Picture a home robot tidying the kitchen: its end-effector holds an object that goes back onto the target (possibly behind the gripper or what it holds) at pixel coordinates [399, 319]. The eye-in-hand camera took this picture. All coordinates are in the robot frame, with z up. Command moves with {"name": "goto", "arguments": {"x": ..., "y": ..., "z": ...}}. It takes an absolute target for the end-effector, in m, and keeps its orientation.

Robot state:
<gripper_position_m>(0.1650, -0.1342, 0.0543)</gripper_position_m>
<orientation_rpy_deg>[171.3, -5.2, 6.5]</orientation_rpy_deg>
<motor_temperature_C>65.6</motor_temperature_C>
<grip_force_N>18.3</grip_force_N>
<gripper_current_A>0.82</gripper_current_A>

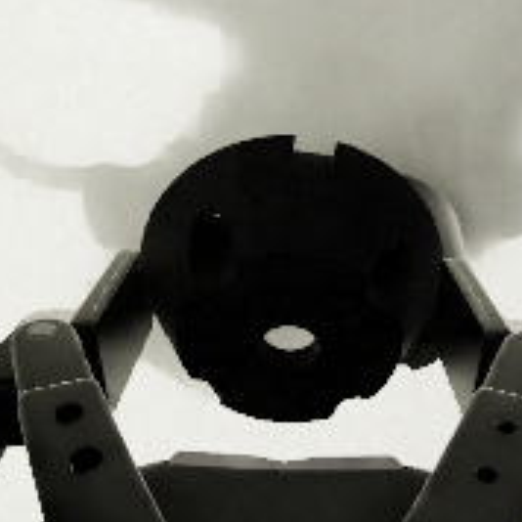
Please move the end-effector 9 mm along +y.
{"name": "goto", "arguments": {"x": 0.1650, "y": -0.1252, "z": 0.0543}}
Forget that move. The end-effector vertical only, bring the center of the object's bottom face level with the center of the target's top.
{"name": "goto", "arguments": {"x": 0.1650, "y": -0.1342, "z": 0.0394}}
